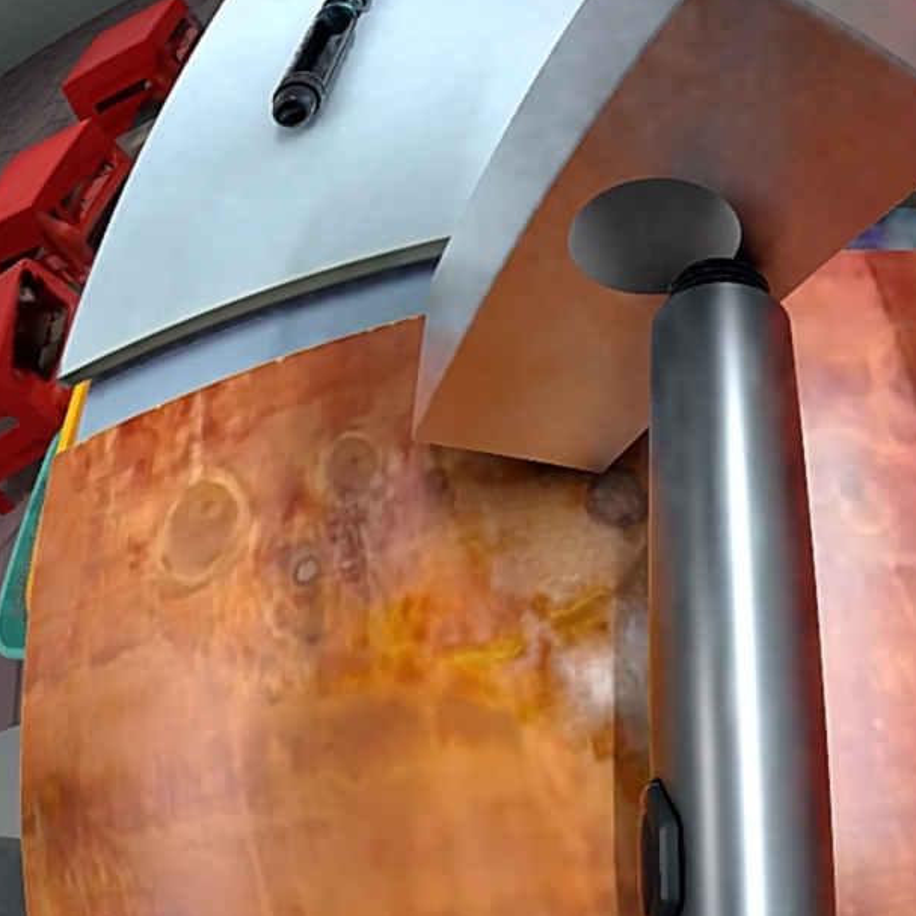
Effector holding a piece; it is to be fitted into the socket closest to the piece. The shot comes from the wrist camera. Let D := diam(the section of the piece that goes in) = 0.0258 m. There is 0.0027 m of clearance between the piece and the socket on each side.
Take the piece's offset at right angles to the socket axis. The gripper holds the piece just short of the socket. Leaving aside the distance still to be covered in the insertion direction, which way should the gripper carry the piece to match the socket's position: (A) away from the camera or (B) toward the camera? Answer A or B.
B
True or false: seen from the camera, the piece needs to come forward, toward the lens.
True
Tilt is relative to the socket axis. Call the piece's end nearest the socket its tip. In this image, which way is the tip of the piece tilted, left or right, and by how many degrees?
Right, 2.6 degrees
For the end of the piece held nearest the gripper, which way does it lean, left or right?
left
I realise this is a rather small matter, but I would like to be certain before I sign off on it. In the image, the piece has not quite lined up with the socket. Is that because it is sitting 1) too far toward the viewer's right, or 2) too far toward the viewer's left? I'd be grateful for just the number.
1
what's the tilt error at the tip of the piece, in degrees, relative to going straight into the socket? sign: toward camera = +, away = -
-3.2°
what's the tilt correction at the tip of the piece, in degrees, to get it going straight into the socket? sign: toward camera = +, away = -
+3.2°
